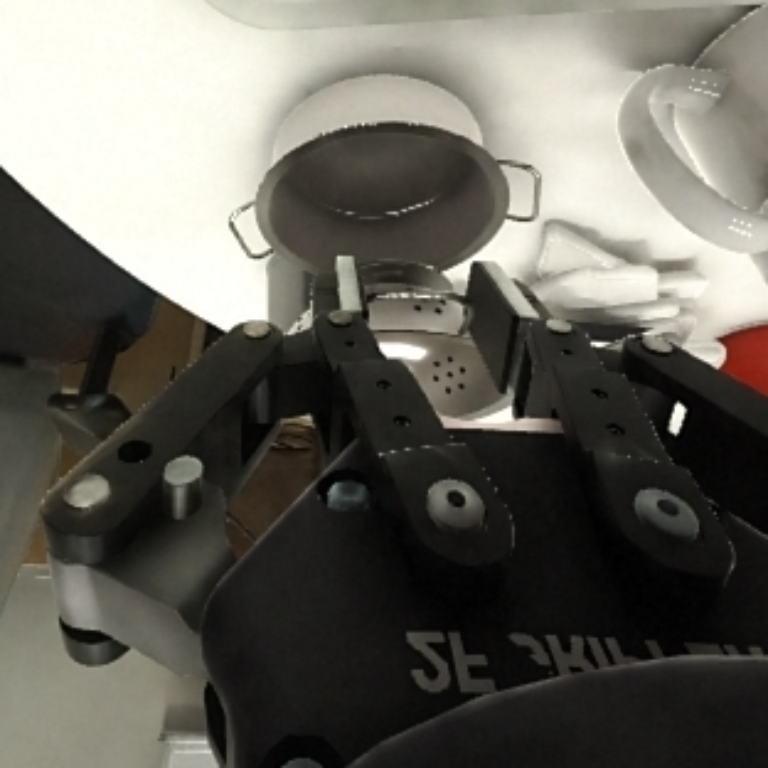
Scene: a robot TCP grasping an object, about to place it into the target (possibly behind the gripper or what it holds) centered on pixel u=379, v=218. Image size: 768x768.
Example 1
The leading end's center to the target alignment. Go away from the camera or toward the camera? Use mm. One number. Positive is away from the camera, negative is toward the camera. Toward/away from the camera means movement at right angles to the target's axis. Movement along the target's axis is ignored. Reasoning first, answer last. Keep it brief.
Leading end at (385, 295), target at (379, 218)
Gap along the axis ≈ 19.2 mm
Pushed straight in, it lands at (382, 258)
Its miss has a component of 40.2 px away from the camera
Scale that way ≈ 1.42 px/mm
Offset = 40.2 / 1.42 = 28.3 mm
Answer: -28.3
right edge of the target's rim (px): (496, 209)
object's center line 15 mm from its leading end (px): (386, 328)
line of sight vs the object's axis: 61 deg
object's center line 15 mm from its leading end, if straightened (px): (387, 327)
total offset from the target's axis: 28.3 mm
